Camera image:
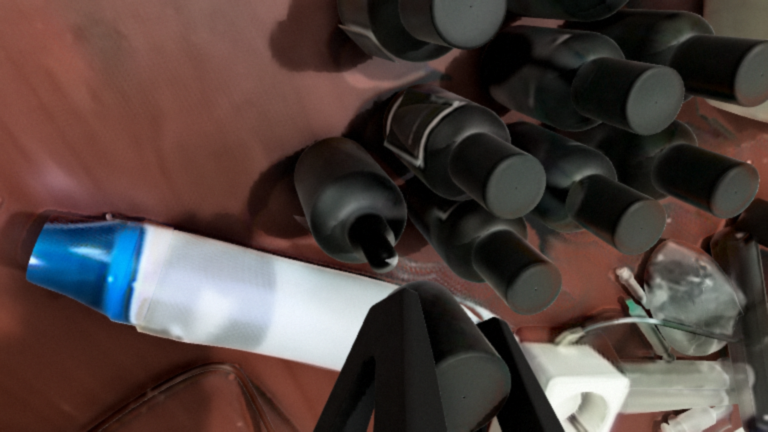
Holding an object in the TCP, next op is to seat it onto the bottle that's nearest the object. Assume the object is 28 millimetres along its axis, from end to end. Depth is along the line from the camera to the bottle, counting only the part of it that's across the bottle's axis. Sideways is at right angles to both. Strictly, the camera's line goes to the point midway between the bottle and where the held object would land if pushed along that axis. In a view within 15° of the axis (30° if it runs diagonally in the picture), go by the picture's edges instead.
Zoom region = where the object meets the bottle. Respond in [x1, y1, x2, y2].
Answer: [280, 202, 510, 432]
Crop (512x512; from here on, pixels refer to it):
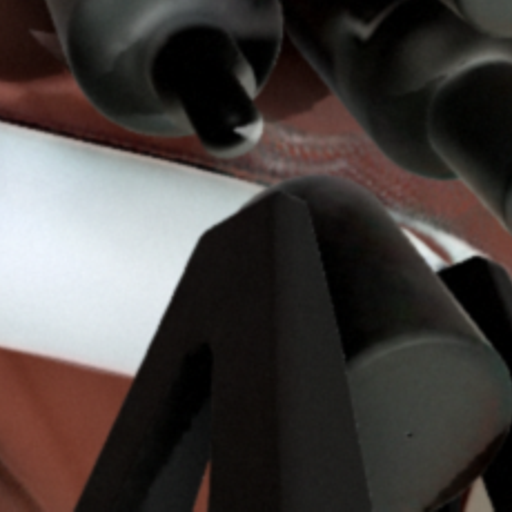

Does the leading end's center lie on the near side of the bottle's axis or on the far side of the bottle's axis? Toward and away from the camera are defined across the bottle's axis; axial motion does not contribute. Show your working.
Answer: Leading end at (301, 255), bottle at (231, 129)
Gap along the axis ≈ 33.3 mm
Pushed straight on, it lands at (221, 117)
Its miss has a component of 14.8 px to the near side
Scale that way ≈ 6.34 px/mm
Offset = 14.8 / 6.34 = 2.3 mm
So: Near side
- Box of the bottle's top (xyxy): [199, 98, 262, 158]
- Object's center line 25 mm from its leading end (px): (394, 410)
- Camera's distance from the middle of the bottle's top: 15.5 cm
